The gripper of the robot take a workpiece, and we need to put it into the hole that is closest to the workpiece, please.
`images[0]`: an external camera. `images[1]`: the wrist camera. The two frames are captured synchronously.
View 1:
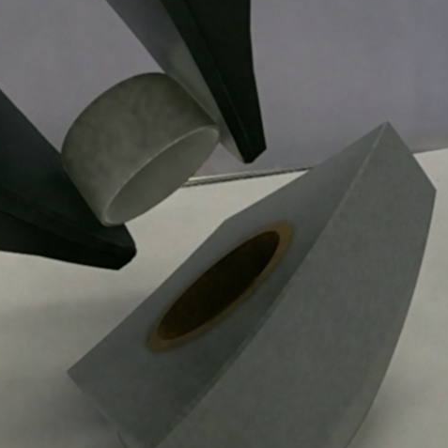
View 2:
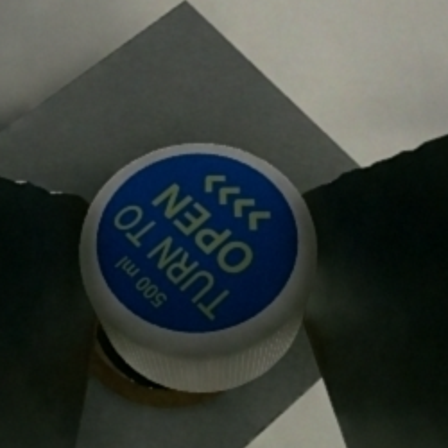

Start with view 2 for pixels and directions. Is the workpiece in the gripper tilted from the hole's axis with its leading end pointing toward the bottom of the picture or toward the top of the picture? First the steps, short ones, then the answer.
Leading end at [200, 285]
10 mm back along its center line: [197, 255]
If it were straight, that would be at [197, 271]
The difference has a component of 16.5 px toward the top of the picture
At about 7.53 px/mm, that's 16.5 / 7.53 = 2.2 mm
Its back end leans asin(2.2 / 10) = 13° that way, so its leading end points toward the bottom of the picture
So: Down

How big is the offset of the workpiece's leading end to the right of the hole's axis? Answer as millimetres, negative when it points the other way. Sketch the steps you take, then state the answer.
Leading end at [200, 285], hole at [168, 294]
Gap along the axis ≈ 23.8 mm
Pushed straight in, it lands at [204, 309]
Its miss has a component of 35.3 px to the right
Scale that way ≈ 5.34 px/mm
Offset = 35.3 / 5.34 = 6.6 mm
So: 6.6

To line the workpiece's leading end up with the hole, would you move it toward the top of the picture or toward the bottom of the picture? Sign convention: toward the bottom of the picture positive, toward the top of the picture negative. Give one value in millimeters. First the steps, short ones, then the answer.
Leading end at [200, 285], hole at [168, 294]
Gap along the axis ≈ 23.8 mm
Pushed straight in, it lands at [204, 309]
Its miss has a component of 14.8 px toward the bottom of the picture
Scale that way ≈ 5.42 px/mm
Offset = 14.8 / 5.42 = 2.7 mm
So: -2.7

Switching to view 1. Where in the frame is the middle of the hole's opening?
[216, 283]

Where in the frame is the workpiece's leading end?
[164, 179]

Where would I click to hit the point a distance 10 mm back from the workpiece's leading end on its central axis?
[134, 142]

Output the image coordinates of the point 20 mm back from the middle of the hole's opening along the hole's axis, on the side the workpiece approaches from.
[154, 213]

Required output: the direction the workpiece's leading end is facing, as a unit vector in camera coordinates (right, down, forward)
[0.60, 0.74, -0.31]

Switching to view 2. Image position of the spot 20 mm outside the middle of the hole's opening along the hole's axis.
[158, 273]

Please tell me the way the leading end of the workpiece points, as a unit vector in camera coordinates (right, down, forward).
[0.08, 0.56, 0.82]

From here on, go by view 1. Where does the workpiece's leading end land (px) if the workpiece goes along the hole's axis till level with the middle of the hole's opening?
[241, 268]
